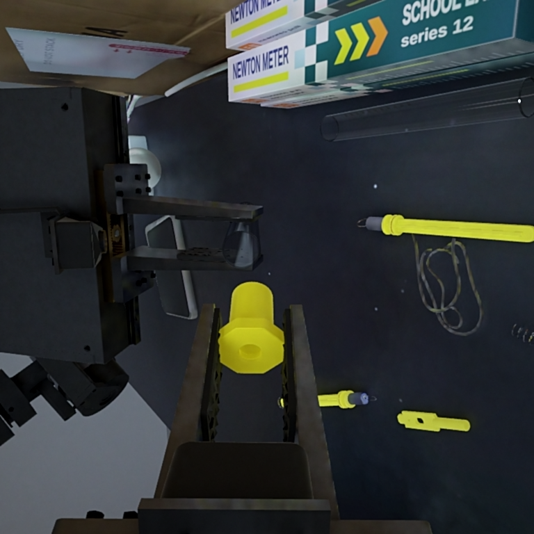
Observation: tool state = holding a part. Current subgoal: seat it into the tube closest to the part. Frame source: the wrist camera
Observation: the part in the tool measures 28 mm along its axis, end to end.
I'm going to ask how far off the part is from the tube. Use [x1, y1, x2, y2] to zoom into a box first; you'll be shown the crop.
[130, 190, 350, 410]
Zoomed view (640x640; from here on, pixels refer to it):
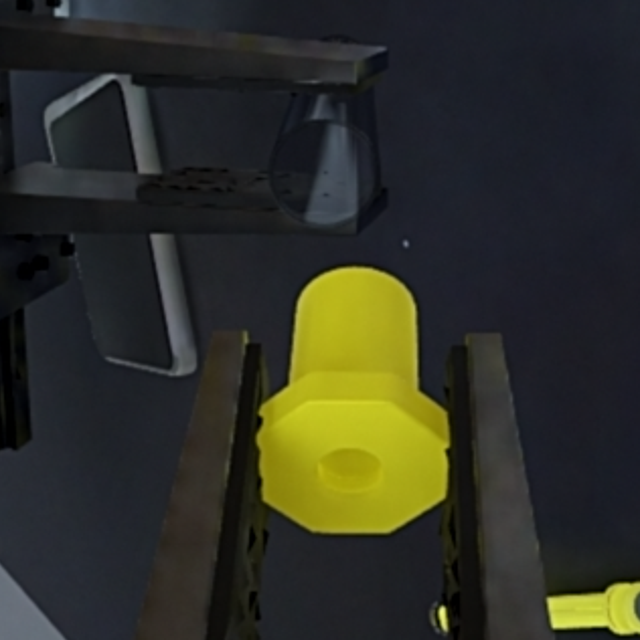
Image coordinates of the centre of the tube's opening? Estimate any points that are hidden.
(324, 174)
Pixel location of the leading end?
(356, 310)
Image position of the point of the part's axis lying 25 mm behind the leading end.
(351, 449)
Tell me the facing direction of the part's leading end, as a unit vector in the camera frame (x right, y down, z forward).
[0.00, -0.62, 0.79]
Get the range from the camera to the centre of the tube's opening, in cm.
21.7 cm
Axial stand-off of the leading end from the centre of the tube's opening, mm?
Can't tell exactly when looking along the axis: about 33 to 55 mm. A side view would help.
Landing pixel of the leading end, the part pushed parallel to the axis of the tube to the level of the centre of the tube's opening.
(356, 232)
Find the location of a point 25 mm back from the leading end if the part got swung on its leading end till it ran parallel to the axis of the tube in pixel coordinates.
(356, 375)
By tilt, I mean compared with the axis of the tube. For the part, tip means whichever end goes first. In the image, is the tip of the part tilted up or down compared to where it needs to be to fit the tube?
up
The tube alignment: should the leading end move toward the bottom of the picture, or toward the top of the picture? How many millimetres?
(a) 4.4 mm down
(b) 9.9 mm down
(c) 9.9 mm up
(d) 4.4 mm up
c
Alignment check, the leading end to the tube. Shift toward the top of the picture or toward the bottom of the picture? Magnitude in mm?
Up, 9.9 mm
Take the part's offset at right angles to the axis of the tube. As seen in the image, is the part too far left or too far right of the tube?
Too far right
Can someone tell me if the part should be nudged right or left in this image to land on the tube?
It should be nudged left.
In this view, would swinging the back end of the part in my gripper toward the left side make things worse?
Yes
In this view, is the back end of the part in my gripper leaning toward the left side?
Yes
